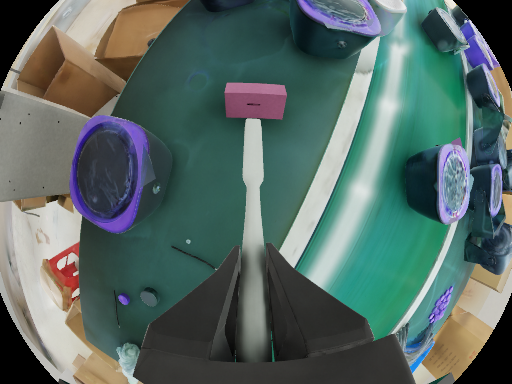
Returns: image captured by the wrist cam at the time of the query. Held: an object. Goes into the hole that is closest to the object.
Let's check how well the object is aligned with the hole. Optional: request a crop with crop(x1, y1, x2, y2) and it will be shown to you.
crop(200, 60, 300, 160)
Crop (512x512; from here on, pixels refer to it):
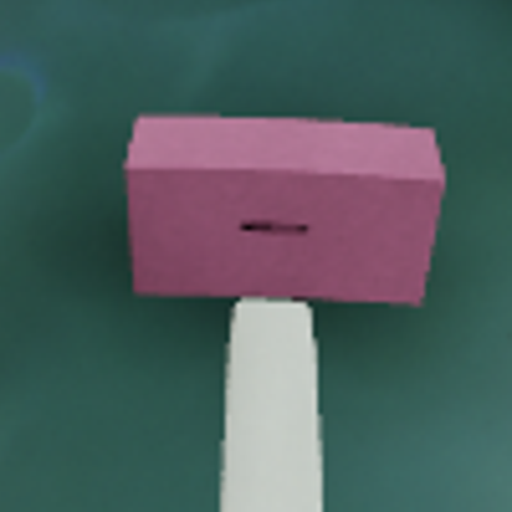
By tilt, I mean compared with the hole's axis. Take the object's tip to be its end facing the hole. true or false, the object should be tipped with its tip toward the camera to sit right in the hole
true
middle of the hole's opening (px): (274, 227)
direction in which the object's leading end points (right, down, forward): [-0.01, -0.78, 0.62]
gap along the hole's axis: 33.2 mm
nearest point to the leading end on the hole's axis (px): (273, 307)
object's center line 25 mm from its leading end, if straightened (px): (271, 374)
